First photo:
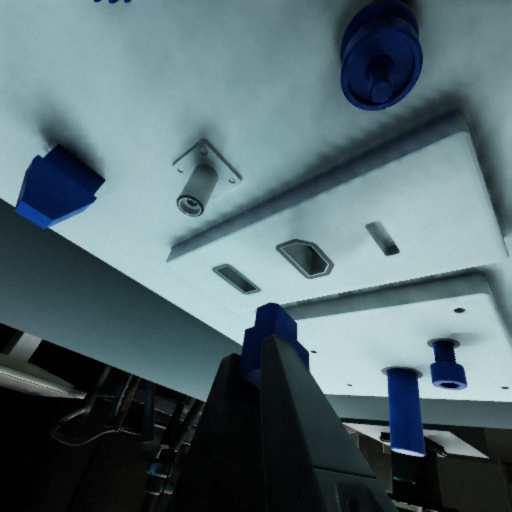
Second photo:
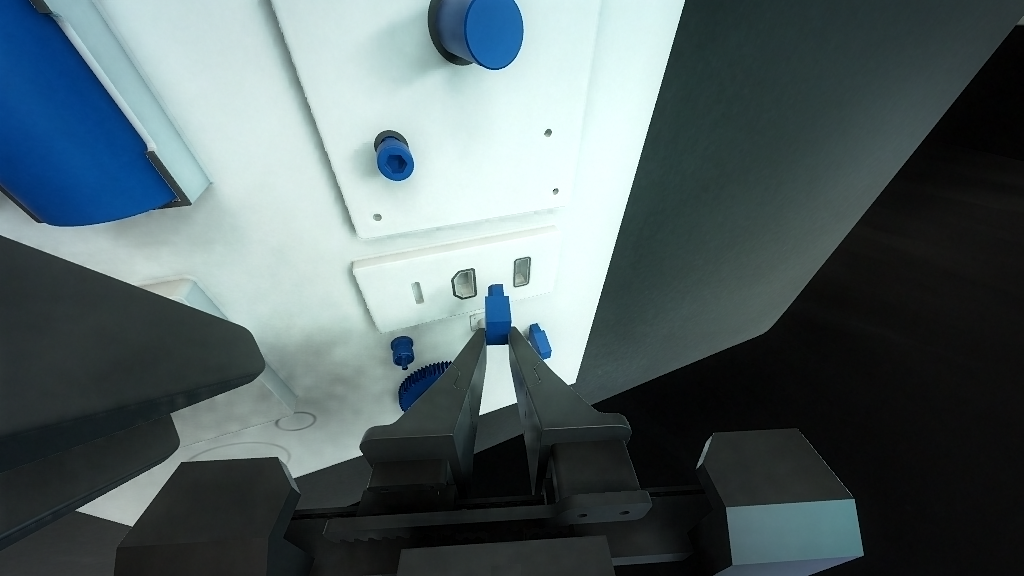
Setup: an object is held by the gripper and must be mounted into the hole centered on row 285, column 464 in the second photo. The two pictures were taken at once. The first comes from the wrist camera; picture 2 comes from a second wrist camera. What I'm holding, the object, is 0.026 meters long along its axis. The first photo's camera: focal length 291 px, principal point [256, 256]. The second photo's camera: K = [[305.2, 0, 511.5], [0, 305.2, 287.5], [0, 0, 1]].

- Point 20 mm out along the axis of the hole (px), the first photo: [300, 307]
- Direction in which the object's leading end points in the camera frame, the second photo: [-0.10, -0.74, 0.66]
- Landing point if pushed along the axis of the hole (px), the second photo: [485, 273]
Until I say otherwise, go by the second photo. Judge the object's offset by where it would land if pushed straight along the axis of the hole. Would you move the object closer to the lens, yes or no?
No
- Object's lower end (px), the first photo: [278, 317]
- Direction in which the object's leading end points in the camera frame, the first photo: [0.10, -0.63, 0.77]
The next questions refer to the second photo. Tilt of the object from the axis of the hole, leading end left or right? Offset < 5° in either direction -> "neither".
Right
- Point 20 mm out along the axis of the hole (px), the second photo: [472, 307]
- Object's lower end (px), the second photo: [495, 294]
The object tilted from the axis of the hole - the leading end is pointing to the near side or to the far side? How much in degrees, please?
Near side, 3°
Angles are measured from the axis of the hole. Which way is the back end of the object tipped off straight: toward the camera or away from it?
The back end is tipped away from the camera.
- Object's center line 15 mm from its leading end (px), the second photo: [496, 315]
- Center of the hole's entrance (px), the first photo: [307, 259]
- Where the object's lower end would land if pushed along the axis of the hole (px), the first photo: [286, 274]
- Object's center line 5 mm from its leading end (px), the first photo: [278, 328]
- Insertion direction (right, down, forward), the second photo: [-0.34, -0.63, 0.70]
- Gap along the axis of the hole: 19.0 mm
